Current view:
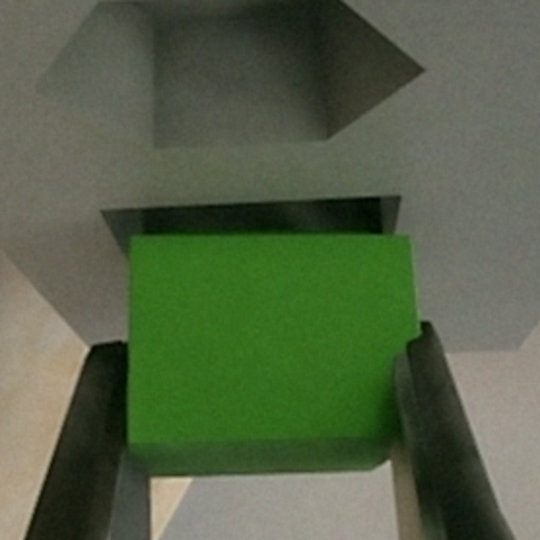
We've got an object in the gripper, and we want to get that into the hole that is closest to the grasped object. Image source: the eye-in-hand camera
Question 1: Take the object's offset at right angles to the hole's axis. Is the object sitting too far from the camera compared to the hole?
Yes
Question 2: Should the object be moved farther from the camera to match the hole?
No
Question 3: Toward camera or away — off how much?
1.6 mm away from the camera.
